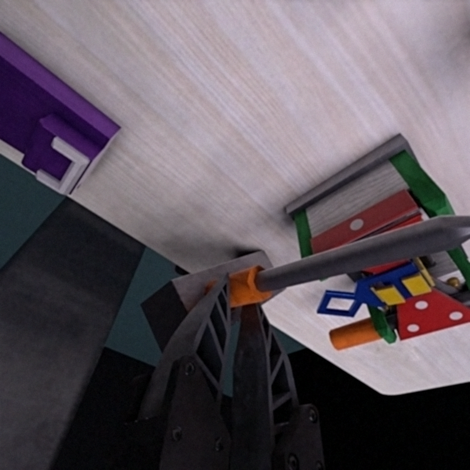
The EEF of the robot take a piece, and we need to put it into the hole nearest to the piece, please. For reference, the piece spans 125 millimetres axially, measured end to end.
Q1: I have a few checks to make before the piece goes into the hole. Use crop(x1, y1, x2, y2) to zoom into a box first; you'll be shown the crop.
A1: crop(150, 220, 270, 340)
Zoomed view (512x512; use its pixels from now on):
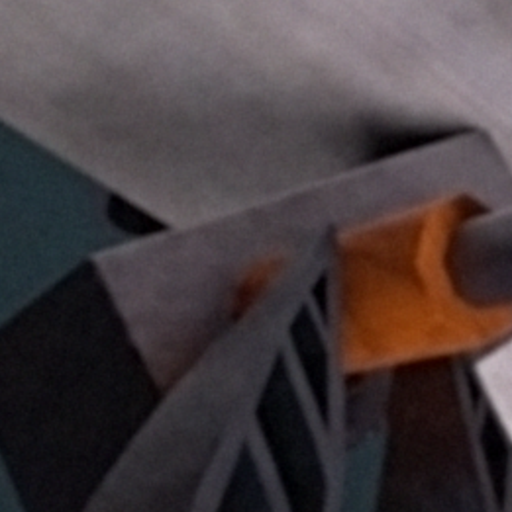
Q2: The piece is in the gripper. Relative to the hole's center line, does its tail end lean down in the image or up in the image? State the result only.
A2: down
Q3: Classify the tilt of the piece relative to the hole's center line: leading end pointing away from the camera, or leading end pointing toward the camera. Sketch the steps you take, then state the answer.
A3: If it were straight, the piece would be seen about 48° from end-on
It's seen about 37° from end-on
Its tail end leans 48 - 37 = 11° toward the camera, so its leading end points away from the camera
Answer: away
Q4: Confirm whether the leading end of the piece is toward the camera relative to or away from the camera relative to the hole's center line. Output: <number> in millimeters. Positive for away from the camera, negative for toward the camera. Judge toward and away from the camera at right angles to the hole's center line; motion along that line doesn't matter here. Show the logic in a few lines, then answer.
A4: Leading end at [284, 317], hole at [320, 337]
Gap along the axis ≈ 3.9 mm
Pushed straight in, it lands at [266, 328]
Its miss has a component of 42.1 px toward the camera
Scale that way ≈ 4.65 px/mm
Offset = 42.1 / 4.65 = 9.1 mm
Answer: -9.1
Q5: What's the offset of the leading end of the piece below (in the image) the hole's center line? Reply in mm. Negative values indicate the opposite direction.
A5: -5.1
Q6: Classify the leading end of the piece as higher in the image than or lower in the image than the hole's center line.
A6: higher
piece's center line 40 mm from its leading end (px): [482, 264]
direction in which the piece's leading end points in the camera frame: [-0.63, 0.31, 0.71]
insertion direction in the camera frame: [-0.67, 0.52, 0.53]
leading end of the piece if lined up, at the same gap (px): [337, 327]
